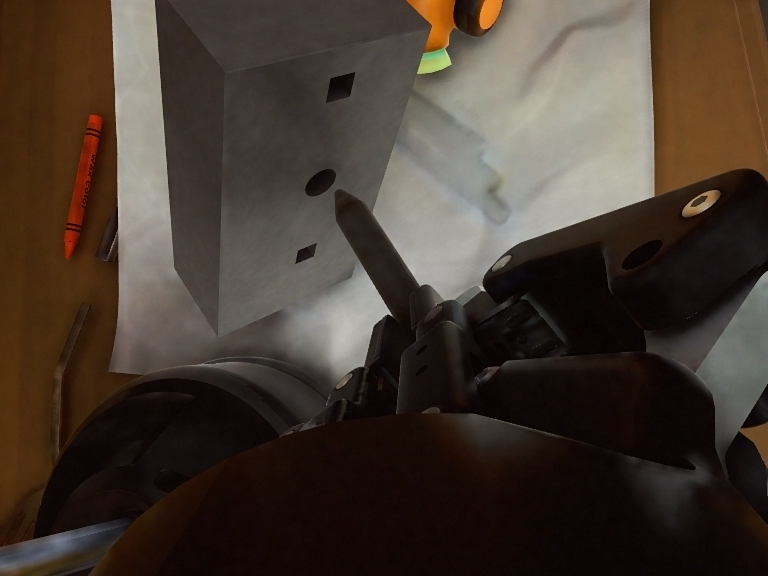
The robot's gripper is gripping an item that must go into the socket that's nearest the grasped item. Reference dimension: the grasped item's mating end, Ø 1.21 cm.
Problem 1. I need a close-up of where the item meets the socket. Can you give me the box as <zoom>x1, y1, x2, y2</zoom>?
<zoom>290, 120, 460, 290</zoom>
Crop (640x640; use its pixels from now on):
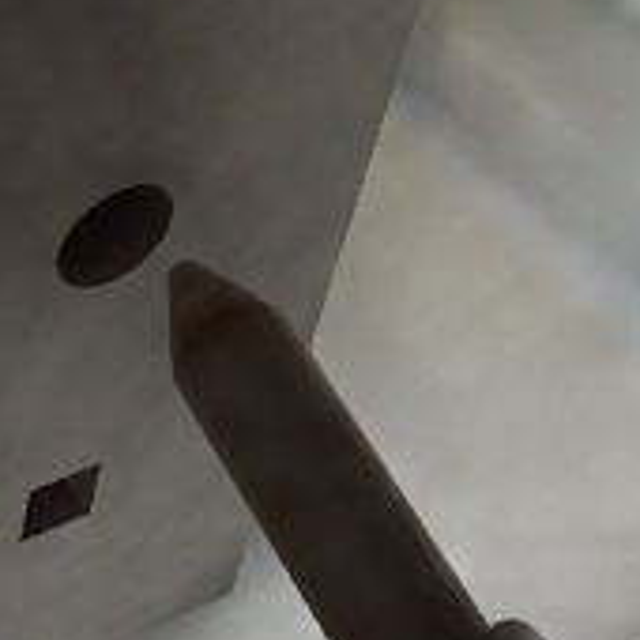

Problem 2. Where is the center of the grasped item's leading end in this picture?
(180, 270)

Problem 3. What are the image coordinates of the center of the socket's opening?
(115, 237)

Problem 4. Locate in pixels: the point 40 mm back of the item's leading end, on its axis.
(362, 561)

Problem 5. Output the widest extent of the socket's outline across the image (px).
137 px

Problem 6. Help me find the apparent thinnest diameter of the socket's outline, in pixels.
74 px

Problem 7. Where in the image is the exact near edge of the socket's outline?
(91, 207)

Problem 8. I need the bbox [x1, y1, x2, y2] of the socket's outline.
[56, 184, 173, 288]

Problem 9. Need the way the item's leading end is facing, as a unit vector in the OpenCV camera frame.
[-0.43, -0.71, 0.56]

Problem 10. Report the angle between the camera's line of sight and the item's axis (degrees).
46°

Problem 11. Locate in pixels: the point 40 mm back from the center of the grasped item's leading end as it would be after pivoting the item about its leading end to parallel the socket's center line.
(428, 575)

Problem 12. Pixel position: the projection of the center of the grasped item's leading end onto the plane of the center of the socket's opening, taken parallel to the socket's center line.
(132, 210)

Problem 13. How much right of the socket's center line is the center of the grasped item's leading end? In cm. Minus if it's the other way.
0.29

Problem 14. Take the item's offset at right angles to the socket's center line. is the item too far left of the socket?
no

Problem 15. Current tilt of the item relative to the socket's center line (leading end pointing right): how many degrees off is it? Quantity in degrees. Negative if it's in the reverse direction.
5

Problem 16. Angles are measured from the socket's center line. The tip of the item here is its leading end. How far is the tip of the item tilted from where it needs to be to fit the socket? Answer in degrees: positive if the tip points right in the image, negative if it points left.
+5°

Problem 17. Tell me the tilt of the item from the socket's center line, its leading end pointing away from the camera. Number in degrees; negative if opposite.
13

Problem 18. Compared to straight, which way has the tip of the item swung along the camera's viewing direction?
Away from the camera
